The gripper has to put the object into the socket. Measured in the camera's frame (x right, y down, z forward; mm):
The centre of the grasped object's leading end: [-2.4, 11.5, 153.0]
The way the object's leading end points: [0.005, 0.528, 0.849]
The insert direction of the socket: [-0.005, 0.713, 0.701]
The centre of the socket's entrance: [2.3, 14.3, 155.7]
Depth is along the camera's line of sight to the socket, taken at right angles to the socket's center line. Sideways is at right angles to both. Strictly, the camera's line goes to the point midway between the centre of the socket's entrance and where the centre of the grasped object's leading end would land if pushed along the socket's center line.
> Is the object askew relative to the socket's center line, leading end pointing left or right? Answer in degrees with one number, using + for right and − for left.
0

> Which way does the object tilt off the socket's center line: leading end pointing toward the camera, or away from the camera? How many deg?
Away, 14°

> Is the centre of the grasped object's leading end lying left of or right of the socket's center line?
Left
